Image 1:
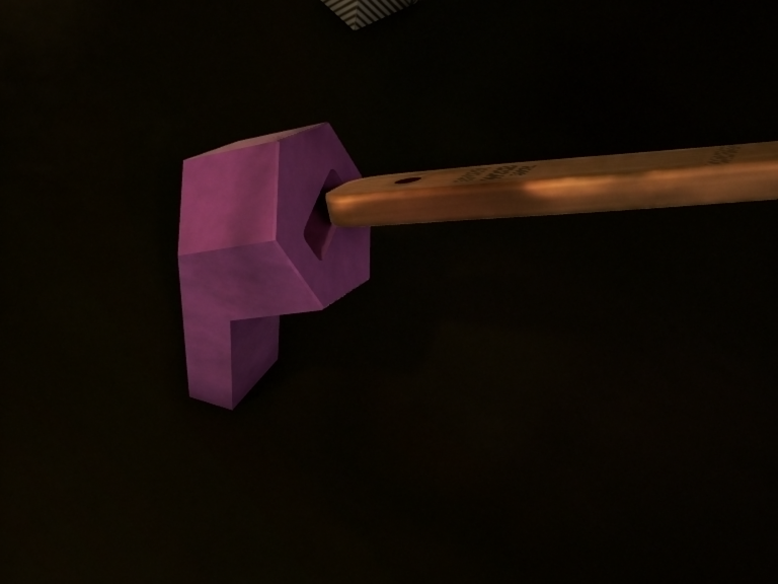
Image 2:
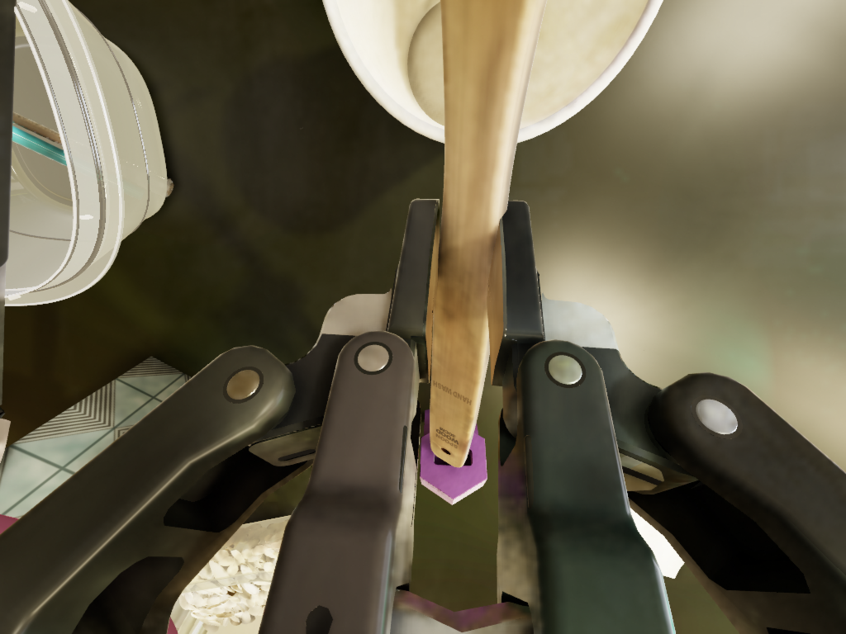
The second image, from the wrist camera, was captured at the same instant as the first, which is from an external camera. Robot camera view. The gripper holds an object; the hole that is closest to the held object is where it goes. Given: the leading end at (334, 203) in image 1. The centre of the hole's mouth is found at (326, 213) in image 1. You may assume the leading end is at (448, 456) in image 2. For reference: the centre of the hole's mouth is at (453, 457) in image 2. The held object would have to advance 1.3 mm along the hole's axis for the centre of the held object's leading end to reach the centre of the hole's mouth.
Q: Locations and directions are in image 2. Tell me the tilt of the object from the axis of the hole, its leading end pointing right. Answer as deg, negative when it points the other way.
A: -1
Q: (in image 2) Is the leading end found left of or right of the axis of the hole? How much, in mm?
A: Left, 3 mm
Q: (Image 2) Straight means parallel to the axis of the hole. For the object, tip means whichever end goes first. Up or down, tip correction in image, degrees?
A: Up 4°
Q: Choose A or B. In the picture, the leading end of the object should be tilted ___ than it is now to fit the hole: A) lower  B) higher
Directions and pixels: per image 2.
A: B
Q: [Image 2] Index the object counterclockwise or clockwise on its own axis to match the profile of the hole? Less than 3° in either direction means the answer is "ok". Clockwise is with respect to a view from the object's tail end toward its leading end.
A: Counterclockwise
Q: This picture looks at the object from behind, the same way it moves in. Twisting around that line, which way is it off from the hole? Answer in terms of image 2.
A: Clockwise.
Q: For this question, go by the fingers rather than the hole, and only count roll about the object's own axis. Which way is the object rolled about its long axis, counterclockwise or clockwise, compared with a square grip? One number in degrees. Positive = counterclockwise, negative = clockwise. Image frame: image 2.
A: -26
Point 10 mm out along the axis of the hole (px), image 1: (363, 207)
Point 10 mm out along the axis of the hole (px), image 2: (453, 453)
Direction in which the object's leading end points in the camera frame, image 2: [0.03, 0.62, 0.78]
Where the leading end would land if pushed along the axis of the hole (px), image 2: (448, 457)
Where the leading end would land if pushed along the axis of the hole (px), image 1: (330, 204)
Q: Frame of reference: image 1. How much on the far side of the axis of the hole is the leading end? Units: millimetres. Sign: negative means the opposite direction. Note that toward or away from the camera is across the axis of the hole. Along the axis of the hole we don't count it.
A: 2
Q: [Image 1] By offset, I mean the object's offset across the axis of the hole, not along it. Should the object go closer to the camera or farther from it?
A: Closer
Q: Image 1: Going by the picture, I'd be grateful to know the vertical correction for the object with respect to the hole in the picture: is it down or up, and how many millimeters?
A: Down, 2 mm
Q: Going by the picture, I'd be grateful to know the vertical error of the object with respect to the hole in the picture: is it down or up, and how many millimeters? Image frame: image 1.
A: Up, 2 mm
